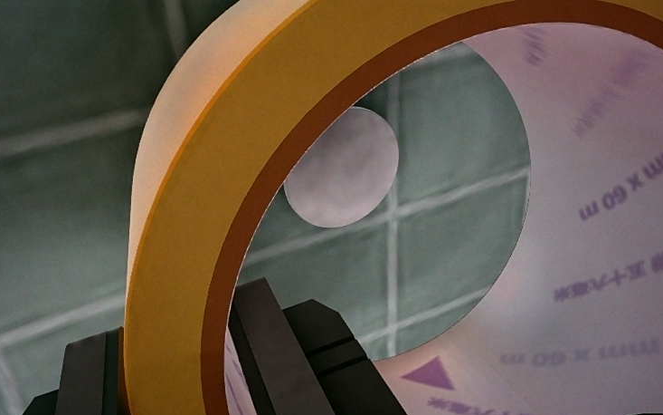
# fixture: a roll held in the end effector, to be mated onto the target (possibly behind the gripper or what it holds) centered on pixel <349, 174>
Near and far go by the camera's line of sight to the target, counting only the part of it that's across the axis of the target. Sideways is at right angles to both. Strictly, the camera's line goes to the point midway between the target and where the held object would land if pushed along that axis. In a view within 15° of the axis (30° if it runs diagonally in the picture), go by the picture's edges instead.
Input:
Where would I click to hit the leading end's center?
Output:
(372, 205)
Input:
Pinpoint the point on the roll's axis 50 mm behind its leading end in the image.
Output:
(502, 316)
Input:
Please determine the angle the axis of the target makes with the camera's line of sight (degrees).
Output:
39°
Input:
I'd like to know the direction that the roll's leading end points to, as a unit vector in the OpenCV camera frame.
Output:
[-0.27, -0.31, 0.91]
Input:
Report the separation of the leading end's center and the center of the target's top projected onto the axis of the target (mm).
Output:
13 mm
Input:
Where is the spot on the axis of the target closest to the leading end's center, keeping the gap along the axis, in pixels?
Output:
(379, 197)
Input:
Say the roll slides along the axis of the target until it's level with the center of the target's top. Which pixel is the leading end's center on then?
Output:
(342, 181)
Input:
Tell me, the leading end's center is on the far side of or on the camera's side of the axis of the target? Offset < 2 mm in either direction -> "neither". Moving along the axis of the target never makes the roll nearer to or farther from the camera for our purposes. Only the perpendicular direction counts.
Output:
neither
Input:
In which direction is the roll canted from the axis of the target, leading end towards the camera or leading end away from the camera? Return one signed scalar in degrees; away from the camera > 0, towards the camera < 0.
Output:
15
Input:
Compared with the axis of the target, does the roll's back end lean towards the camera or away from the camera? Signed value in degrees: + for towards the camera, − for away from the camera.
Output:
15
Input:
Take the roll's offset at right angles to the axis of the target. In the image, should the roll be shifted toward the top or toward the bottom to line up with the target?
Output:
Toward the top
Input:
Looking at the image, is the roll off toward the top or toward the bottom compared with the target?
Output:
It's off toward the bottom of the image.
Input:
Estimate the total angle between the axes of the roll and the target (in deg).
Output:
15°
